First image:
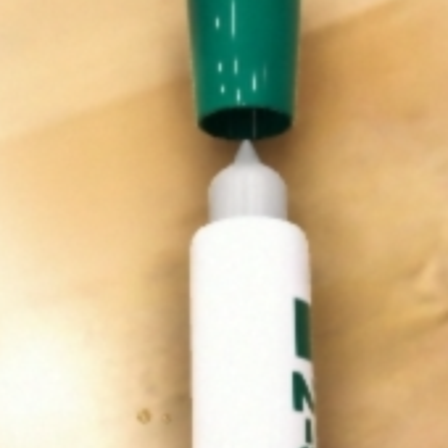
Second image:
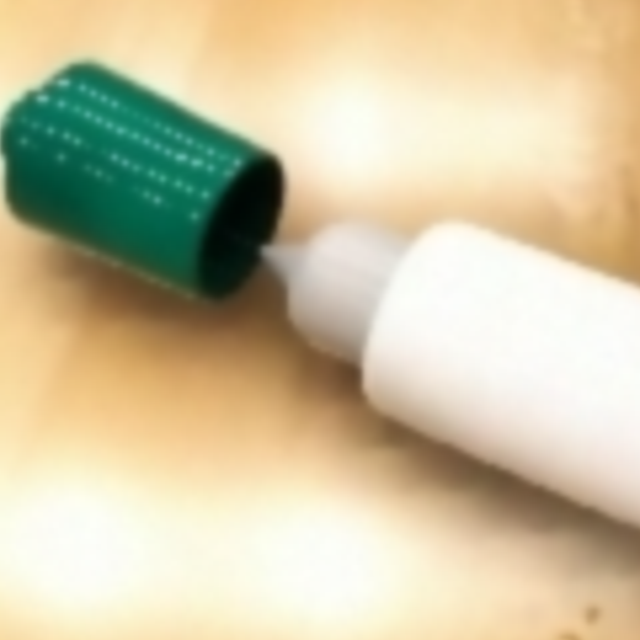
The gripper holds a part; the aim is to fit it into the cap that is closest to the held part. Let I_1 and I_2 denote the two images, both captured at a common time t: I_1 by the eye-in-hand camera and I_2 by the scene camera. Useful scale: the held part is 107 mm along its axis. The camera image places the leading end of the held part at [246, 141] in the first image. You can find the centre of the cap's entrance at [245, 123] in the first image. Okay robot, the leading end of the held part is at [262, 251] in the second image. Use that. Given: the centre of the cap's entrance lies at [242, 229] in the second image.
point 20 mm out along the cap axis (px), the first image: [247, 250]
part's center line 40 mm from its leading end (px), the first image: [253, 397]
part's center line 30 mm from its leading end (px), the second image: [563, 375]
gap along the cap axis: 2.1 mm
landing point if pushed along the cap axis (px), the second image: [243, 242]
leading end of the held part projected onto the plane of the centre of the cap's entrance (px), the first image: [246, 128]

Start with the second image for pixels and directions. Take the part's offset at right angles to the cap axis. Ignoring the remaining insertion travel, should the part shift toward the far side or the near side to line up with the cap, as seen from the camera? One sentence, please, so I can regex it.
It should shift toward the near side.

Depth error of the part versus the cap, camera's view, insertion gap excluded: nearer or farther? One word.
farther
